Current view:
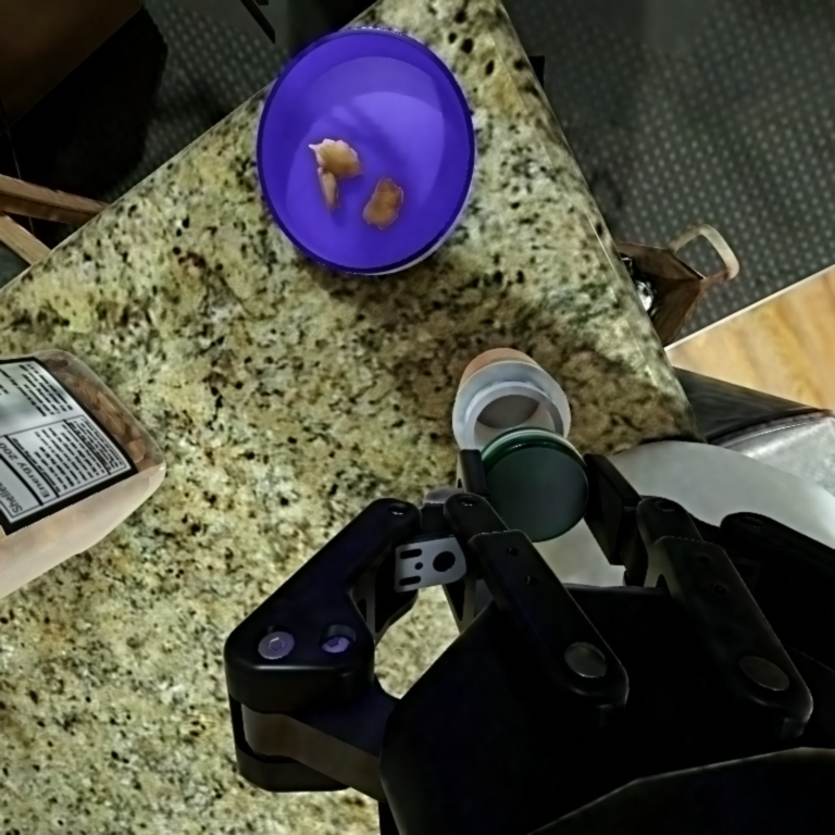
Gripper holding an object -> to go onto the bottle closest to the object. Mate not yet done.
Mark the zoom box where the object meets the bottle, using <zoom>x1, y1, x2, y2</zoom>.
<zoom>370, 360, 660, 650</zoom>
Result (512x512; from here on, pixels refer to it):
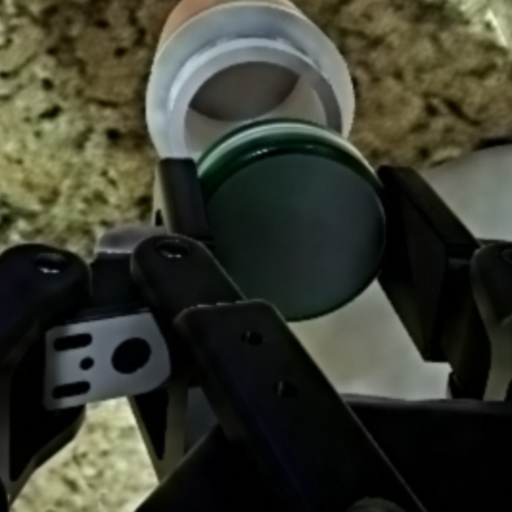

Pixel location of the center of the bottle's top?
(254, 130)

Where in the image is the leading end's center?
(277, 206)

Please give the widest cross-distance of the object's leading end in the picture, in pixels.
194 px

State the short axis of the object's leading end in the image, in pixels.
170 px

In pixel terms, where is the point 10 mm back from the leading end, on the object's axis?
(286, 229)

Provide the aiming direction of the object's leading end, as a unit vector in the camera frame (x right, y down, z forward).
[0.04, -0.33, 0.94]

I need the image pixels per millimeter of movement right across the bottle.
4.6

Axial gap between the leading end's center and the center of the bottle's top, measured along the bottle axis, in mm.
13.5 mm

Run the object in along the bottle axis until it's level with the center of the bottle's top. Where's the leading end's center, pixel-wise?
(271, 185)

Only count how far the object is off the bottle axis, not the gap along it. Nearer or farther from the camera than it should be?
farther

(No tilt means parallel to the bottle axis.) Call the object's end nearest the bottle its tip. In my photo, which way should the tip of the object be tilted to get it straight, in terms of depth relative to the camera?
Away from the camera

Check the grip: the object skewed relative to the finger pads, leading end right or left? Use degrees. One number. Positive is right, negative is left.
0
